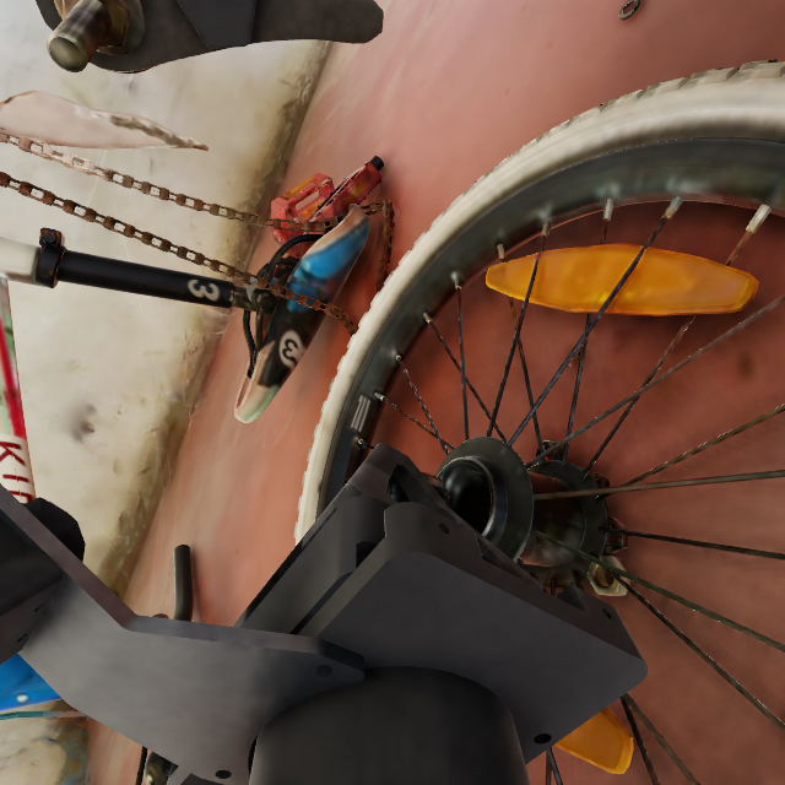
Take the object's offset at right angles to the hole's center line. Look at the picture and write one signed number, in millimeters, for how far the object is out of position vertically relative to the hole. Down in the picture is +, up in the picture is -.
+2 mm
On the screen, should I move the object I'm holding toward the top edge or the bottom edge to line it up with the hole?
top
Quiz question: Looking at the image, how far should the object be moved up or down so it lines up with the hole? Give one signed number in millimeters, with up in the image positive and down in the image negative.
+2 mm
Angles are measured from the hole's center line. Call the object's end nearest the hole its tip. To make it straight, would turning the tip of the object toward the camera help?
Yes
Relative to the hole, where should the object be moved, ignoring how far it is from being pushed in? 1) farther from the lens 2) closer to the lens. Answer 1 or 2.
2
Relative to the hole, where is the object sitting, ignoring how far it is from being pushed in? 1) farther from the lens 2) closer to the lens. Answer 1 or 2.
1
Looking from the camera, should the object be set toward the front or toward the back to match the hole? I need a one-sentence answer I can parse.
It should be set toward the front.
